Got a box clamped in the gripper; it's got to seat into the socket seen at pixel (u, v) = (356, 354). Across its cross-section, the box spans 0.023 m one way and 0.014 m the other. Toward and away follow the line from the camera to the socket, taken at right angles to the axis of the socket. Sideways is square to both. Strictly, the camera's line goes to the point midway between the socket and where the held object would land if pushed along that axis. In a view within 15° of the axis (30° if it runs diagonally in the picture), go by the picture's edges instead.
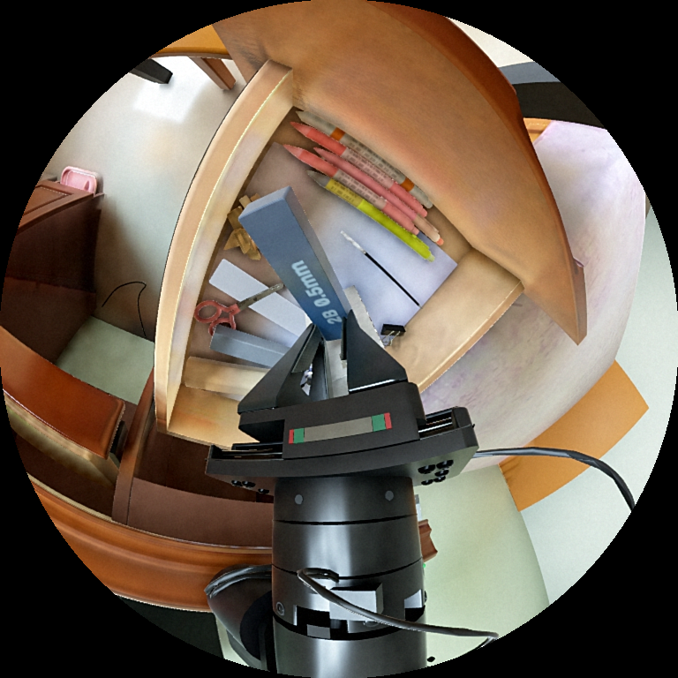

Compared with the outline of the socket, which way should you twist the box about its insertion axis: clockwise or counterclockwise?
Twist it counterclockwise.

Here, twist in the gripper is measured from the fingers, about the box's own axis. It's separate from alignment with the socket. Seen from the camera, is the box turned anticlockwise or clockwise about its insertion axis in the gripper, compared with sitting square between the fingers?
Clockwise

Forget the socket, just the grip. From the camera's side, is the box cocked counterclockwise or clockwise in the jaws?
clockwise

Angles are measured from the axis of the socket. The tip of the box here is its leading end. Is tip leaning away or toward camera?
away

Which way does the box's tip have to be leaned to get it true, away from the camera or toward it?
Toward

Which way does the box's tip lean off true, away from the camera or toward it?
Away

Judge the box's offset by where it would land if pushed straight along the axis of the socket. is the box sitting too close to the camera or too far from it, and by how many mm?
too far from the camera, 14 mm

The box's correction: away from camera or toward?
Toward the camera.
